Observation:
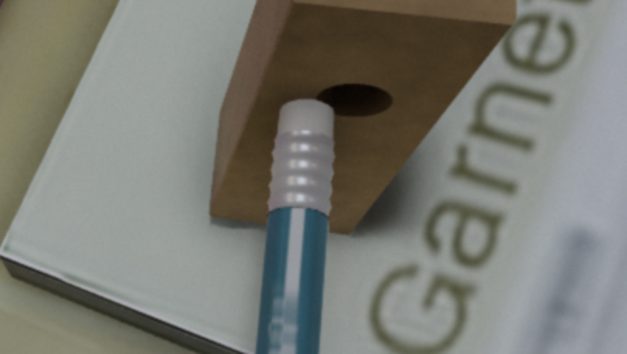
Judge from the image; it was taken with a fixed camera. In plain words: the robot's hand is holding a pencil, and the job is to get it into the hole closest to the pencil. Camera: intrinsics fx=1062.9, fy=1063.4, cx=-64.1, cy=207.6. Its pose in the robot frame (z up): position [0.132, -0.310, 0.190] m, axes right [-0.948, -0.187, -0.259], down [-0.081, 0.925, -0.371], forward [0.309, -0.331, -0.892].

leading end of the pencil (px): (307, 107)
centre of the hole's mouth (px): (353, 100)
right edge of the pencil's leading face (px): (334, 108)
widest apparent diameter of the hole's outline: 76 px
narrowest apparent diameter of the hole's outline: 33 px
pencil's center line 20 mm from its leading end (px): (295, 254)
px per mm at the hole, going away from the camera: 3.7
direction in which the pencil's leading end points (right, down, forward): [0.19, -0.93, 0.33]
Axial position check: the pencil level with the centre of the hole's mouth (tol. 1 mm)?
yes
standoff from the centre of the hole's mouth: 0.5 mm
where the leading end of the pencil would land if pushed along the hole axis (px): (307, 103)
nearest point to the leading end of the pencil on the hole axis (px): (353, 104)
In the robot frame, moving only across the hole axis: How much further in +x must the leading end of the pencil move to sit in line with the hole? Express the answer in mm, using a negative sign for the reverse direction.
-5.4
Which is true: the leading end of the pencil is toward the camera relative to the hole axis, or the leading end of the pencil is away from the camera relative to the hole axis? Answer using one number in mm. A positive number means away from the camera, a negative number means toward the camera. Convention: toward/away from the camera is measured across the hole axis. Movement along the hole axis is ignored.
1.3
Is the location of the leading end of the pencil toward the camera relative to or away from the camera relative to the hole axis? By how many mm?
1.3 mm away
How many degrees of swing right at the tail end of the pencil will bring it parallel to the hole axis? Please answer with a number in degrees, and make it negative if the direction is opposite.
0
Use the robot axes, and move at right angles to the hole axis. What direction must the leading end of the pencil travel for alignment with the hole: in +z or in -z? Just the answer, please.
+z
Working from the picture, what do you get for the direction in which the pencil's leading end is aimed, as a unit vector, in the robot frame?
[0.00, -1.00, 0.00]
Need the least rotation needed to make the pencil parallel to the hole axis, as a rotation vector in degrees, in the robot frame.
[0, 0, 0]
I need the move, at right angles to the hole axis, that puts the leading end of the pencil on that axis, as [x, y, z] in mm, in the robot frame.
[-5.4, 0.0, 1.5]
